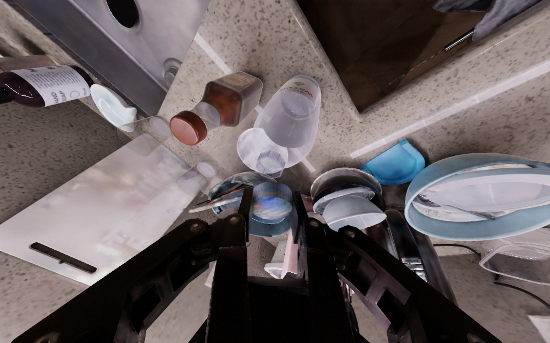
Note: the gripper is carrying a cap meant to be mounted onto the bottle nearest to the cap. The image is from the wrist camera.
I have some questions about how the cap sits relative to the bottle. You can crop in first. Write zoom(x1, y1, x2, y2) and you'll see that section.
zoom(220, 120, 320, 220)
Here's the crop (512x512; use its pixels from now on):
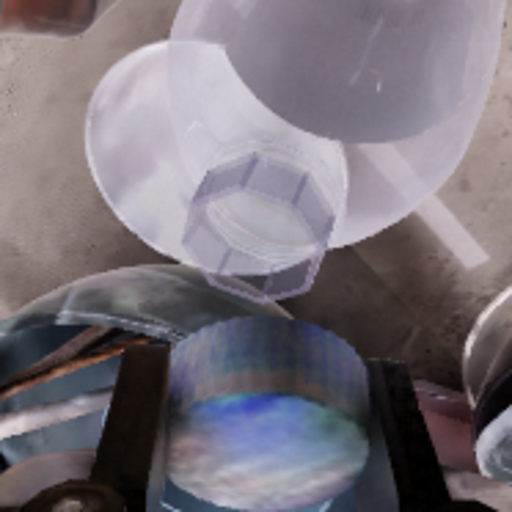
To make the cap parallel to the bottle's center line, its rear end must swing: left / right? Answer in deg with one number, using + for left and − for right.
14
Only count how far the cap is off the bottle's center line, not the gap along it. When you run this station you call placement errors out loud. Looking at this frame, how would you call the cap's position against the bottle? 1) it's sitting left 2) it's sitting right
2
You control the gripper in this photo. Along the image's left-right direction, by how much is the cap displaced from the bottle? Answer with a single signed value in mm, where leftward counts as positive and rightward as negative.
-10.8 mm
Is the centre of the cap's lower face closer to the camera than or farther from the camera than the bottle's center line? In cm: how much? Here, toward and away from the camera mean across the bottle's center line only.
farther, 0.18 cm
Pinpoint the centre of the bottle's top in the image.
(251, 247)
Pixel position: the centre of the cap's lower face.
(265, 383)
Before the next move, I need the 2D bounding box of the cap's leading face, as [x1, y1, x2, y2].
[162, 314, 368, 441]
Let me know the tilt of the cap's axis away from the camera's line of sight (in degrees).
52°
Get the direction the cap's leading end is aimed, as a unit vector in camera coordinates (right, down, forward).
[0.01, -0.69, 0.72]
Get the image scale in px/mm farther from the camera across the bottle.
4.0
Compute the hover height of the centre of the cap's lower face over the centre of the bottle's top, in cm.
2.72 cm
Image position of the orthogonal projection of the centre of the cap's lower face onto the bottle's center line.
(205, 351)
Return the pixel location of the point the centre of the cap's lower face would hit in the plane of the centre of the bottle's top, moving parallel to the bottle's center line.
(302, 275)
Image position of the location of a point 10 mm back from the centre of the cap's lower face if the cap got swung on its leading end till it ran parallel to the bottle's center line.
(248, 431)
